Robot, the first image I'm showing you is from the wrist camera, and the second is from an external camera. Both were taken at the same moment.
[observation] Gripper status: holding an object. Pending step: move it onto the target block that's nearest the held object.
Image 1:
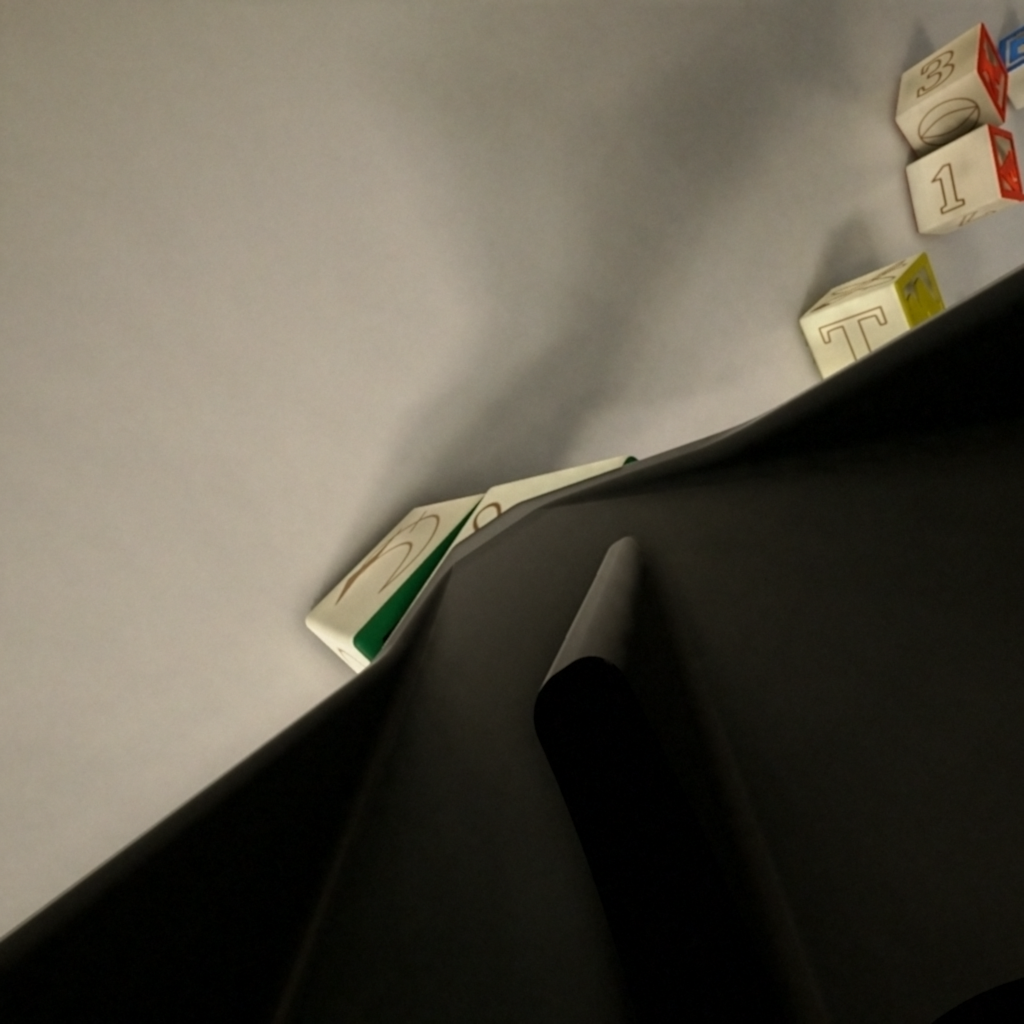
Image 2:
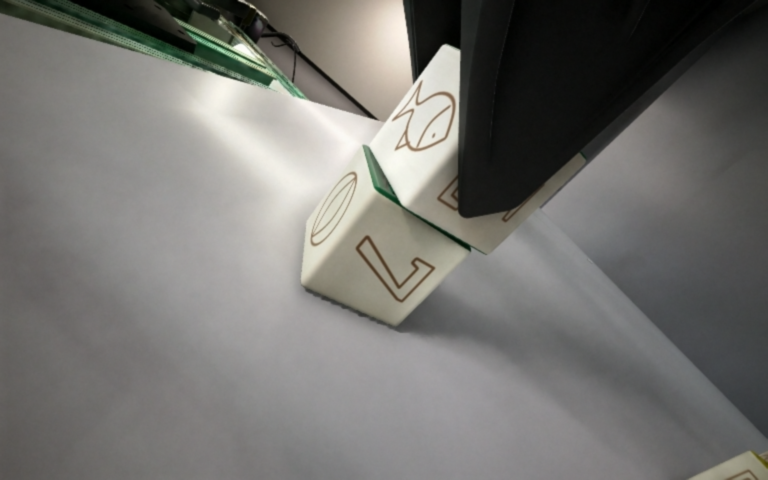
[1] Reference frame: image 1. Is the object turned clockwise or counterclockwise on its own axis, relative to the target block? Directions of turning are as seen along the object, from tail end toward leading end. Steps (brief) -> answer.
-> Across its leading end, its midline runs from [456, 714] to [555, 543]
Matched to the target block, that would run from [444, 705] to [564, 553]
So it's rolled about 9° counterclockwise
Answer: Counterclockwise
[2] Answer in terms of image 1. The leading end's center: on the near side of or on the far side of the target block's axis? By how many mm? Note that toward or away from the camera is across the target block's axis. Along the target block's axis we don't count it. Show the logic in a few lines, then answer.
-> Image 1: leading end at [509, 623], target block at [491, 630]
Image 2: leading end at [425, 200], target block at [415, 192]
Let g be the gap along the axis, d the offset away from image 1's camera, and s the offset downward in image 1
s ≈ -1.6 mm
In image 1 it looks 2.5 mm out along the axis: 0.51 g + 0.86 d + 0.02 s = 2.5
In image 2 it looks 0.2 mm out along the axis: 0.98 g - 0.11 d - 0.18 s = 0.2
Solving: g = 0.2 mm, d = 2.8 mm
Answer: 2.8 mm to the far side
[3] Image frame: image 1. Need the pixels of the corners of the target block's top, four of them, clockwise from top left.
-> [490, 488], [600, 621], [491, 779], [346, 642]
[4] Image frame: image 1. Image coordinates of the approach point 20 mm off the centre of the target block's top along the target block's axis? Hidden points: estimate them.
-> [576, 648]
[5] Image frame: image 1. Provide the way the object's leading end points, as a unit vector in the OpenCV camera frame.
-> [-0.53, 0.08, 0.85]
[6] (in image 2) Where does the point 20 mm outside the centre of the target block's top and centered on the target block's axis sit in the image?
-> [470, 127]
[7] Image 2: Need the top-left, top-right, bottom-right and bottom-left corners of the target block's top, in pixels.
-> [362, 140], [440, 196], [475, 252], [375, 187]
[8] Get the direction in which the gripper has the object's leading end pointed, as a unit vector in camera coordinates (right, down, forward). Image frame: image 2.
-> [-0.61, 0.71, 0.37]
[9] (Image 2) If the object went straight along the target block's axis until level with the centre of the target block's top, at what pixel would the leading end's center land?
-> [424, 201]
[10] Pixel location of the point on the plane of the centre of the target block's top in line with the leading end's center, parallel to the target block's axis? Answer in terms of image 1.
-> [508, 623]
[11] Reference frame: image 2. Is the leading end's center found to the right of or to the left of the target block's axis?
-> Right
